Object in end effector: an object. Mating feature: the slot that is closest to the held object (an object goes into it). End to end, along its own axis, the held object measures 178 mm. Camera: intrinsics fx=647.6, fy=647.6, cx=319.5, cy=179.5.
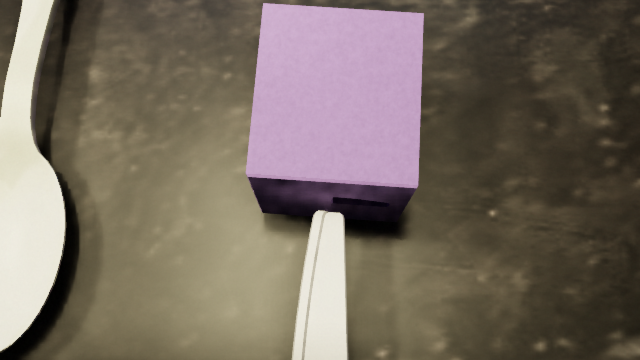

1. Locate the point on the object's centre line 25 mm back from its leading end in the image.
(321, 324)
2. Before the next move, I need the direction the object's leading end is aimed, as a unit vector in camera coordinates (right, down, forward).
[0.07, -0.96, 0.26]
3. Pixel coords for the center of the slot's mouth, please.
(360, 202)
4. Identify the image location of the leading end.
(329, 212)
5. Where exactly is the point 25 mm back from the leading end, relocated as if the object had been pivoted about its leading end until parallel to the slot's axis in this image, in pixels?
(321, 324)
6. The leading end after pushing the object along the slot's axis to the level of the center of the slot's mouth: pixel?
(329, 201)
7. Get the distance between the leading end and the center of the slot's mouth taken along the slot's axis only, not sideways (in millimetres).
3 mm
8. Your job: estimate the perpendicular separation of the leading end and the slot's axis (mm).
7 mm
